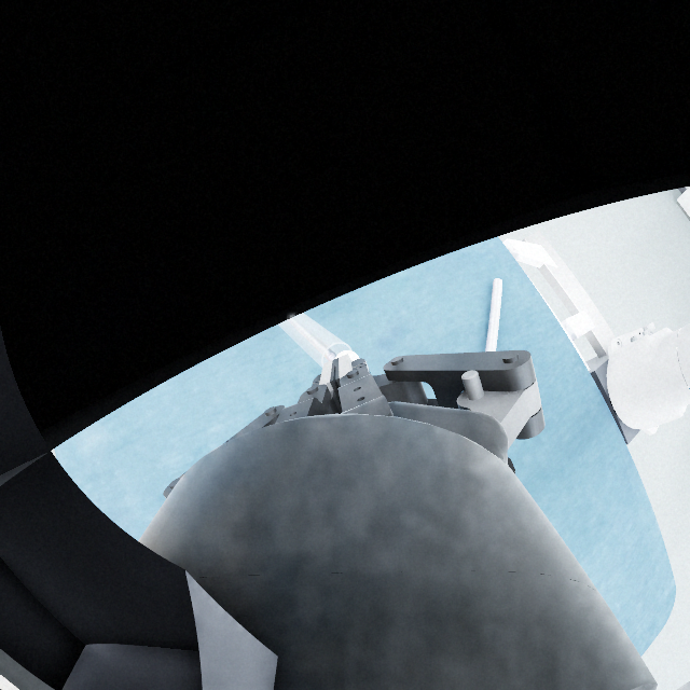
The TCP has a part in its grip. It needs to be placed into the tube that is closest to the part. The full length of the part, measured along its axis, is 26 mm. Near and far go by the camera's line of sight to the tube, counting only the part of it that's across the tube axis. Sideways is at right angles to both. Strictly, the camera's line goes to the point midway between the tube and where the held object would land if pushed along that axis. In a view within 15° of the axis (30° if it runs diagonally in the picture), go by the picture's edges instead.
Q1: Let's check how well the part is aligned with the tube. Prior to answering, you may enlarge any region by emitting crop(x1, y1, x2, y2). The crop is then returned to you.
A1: crop(280, 280, 390, 390)
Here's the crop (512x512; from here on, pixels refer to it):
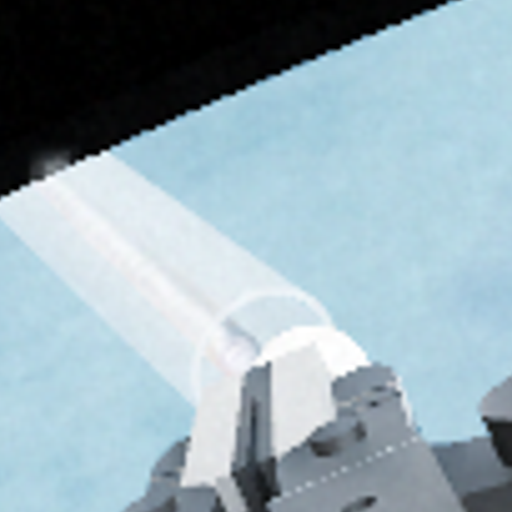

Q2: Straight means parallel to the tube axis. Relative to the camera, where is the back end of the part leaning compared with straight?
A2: Toward the camera

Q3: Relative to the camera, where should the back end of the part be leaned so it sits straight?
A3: Away from the camera

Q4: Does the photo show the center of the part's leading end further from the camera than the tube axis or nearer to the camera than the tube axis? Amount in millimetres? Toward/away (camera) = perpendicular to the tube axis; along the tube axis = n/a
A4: Further, 3.1 mm

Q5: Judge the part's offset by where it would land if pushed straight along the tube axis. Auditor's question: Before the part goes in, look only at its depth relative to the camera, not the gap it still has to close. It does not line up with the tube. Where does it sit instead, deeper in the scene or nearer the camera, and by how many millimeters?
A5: Deeper in the scene, 3.1 mm

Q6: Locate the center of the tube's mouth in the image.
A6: [267, 364]

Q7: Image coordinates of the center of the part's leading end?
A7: [311, 381]

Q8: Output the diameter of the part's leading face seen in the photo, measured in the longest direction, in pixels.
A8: 119 px

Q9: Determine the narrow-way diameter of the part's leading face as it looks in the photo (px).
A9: 112 px

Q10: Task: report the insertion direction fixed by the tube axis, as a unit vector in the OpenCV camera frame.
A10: [-0.45, -0.32, 0.83]

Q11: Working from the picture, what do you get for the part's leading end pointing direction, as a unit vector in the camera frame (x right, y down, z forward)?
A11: [0.00, -0.27, 0.96]

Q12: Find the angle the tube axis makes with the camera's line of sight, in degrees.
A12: 33.9 degrees

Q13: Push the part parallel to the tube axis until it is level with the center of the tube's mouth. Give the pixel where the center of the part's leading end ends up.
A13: [291, 365]

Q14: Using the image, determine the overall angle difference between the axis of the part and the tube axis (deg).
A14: 27.2 degrees
